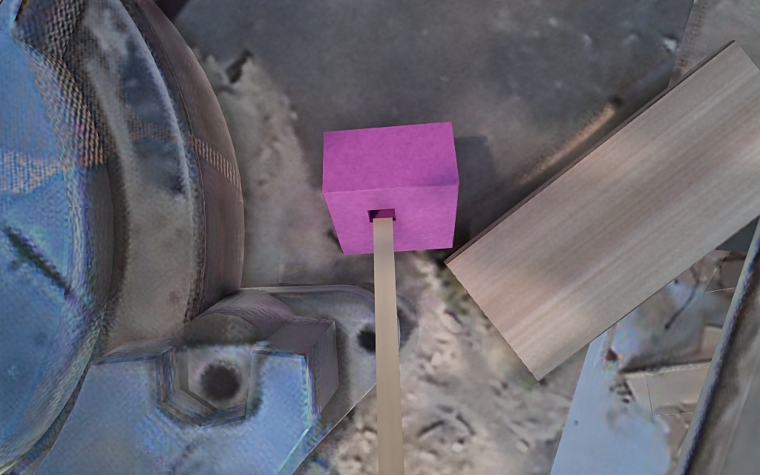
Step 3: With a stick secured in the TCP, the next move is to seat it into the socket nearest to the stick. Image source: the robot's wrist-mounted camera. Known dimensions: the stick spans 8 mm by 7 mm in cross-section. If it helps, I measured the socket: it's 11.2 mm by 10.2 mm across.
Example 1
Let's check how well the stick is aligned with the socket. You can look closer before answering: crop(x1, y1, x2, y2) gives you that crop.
crop(320, 170, 430, 280)
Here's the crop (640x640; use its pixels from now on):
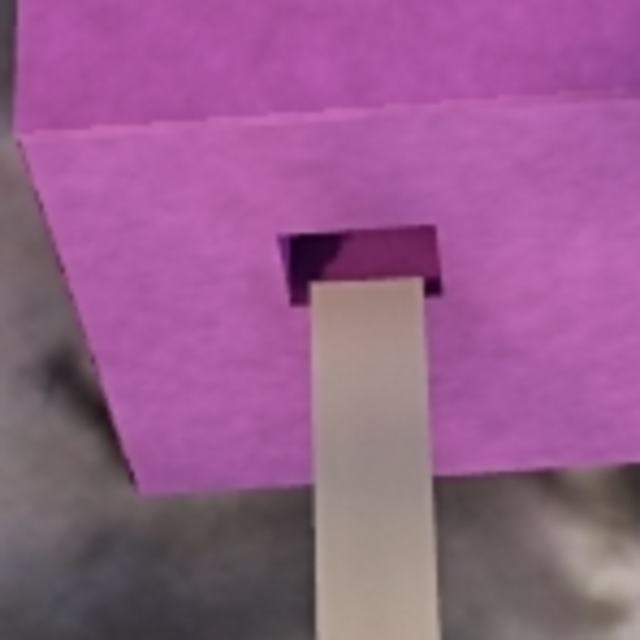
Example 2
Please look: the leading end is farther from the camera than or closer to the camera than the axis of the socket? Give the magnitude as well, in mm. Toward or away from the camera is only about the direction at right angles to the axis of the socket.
farther, 1.8 mm
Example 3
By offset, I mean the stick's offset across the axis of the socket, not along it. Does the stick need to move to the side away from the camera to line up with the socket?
No
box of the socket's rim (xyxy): [276, 224, 443, 306]
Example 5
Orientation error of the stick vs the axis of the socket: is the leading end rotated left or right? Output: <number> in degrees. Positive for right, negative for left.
0
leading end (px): [368, 308]
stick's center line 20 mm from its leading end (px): [376, 550]
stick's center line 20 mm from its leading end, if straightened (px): [379, 561]
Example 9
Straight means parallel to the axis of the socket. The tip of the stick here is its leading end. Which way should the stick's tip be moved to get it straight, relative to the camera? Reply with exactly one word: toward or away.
toward
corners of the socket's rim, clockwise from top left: [276, 235], [435, 224], [443, 295], [291, 306]
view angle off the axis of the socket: 60°
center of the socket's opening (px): [361, 266]
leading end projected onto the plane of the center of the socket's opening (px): [367, 278]
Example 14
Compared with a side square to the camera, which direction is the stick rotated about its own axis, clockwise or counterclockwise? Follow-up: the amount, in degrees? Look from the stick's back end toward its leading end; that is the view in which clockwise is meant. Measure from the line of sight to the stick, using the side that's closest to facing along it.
counterclockwise, 2°
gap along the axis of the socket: 2.4 mm
